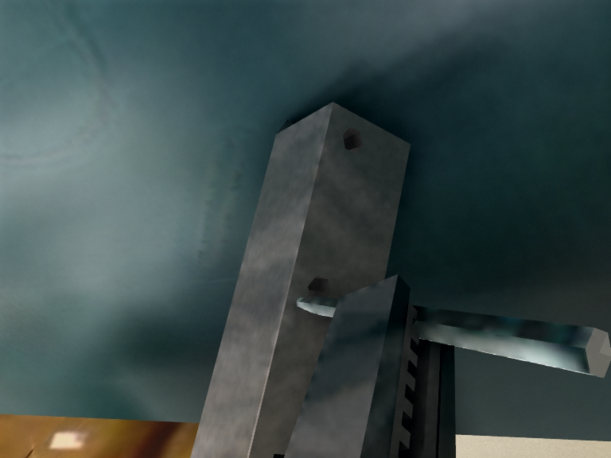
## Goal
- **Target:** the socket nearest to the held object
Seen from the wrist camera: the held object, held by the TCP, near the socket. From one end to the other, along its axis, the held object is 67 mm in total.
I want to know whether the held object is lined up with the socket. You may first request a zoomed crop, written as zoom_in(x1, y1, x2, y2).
zoom_in(220, 260, 340, 380)
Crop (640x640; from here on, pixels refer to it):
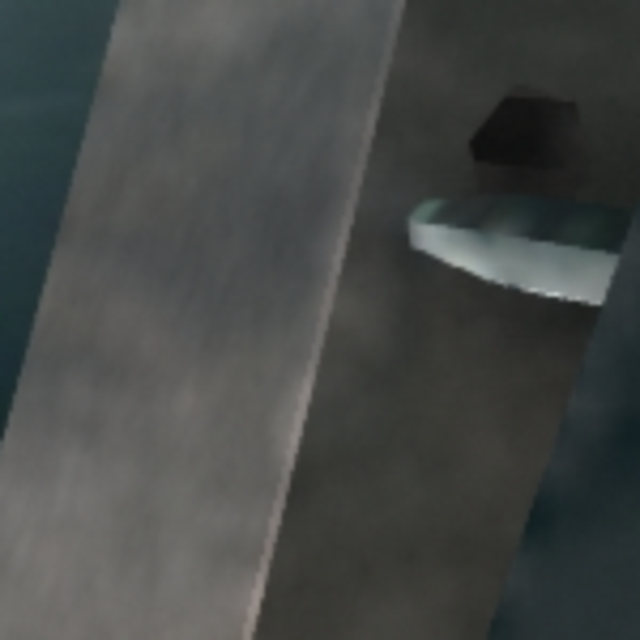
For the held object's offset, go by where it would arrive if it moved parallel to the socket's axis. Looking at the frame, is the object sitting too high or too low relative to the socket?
Too low
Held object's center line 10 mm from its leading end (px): (546, 245)
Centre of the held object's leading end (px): (428, 227)
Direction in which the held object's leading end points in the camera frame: [-0.51, 0.07, 0.86]
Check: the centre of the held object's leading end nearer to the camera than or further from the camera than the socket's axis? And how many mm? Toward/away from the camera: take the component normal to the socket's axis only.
Nearer, 6 mm
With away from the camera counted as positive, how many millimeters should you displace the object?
6 mm
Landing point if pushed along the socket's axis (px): (410, 224)
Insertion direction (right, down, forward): [-0.51, 0.07, 0.86]
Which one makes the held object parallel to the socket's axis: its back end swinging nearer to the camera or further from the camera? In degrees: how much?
0°
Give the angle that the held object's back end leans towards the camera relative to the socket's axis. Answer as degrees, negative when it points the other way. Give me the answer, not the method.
0
